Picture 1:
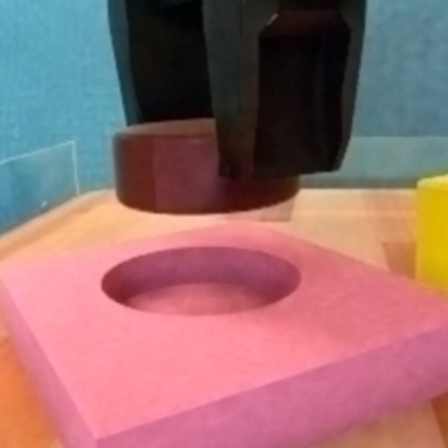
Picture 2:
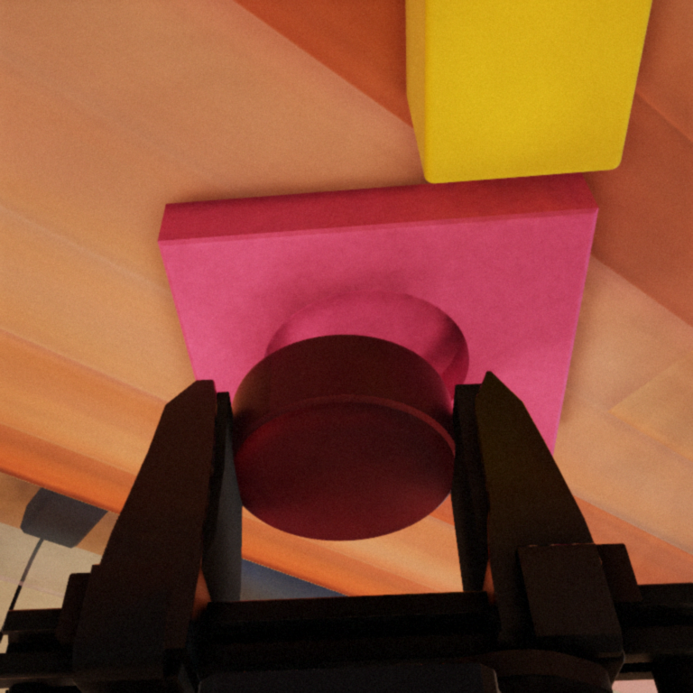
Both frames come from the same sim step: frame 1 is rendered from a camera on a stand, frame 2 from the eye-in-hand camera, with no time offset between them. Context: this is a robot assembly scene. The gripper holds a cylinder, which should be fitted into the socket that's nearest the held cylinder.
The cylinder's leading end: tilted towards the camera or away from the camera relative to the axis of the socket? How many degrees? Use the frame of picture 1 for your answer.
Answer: 1° towards
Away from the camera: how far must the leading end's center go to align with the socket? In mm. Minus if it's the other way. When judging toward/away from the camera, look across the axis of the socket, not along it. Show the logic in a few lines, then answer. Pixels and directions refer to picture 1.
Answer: Picture 1: leading end at (207, 196), socket at (200, 275)
Picture 2: leading end at (341, 410), socket at (366, 370)
Let g be the gap along the axis, d the offset away from picture 1's camera, and s the offset to the right in picture 1
s ≈ 2.4 mm
In picture 1 it looks 17.9 mm out along the axis: 0.94 g + 0.34 d = 17.9
In picture 2 it looks -5.5 mm across the axis (right is positive): -0.87 d + 0.49 s = -5.5
Solving: g = 16.3 mm, d = 7.7 mm
Answer: -7.7
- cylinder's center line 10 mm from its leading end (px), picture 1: (205, 153)
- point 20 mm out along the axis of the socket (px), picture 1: (196, 187)
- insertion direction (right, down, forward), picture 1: [0.05, 0.99, 0.15]
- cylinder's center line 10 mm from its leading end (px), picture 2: (343, 450)
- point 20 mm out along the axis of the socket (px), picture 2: (372, 441)
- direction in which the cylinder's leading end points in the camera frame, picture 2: [-0.03, -0.68, 0.73]
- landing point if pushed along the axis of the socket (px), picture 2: (338, 352)
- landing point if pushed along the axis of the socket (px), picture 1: (210, 264)
